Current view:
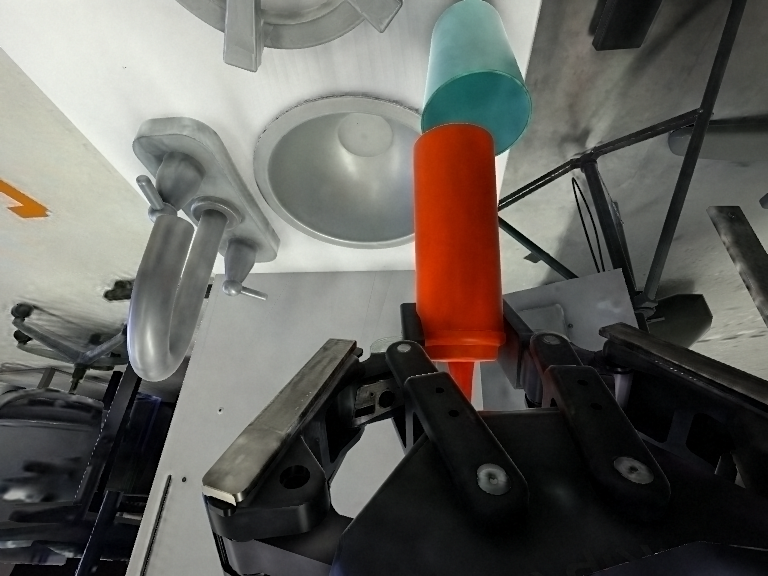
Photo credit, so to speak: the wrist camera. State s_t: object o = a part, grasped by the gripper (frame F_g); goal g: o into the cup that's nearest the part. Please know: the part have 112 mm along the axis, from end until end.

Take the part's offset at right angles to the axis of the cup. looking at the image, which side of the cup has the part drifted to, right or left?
left

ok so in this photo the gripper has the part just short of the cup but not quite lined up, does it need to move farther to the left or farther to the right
farther to the right

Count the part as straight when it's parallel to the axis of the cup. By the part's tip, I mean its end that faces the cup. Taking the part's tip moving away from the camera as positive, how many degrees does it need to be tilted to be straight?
17°

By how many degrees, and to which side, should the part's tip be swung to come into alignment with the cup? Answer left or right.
2 degrees, left
